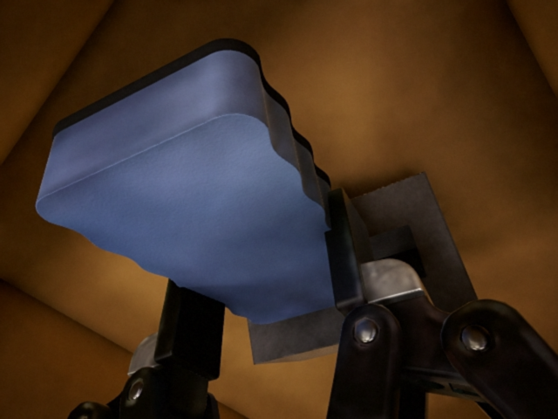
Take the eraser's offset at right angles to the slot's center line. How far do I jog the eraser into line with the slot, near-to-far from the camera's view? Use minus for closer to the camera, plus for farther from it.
-11 mm

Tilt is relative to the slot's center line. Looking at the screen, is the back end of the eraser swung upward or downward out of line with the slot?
upward

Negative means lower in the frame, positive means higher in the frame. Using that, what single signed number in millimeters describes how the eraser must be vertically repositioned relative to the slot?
+14 mm

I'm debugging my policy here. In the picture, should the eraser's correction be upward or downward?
Upward
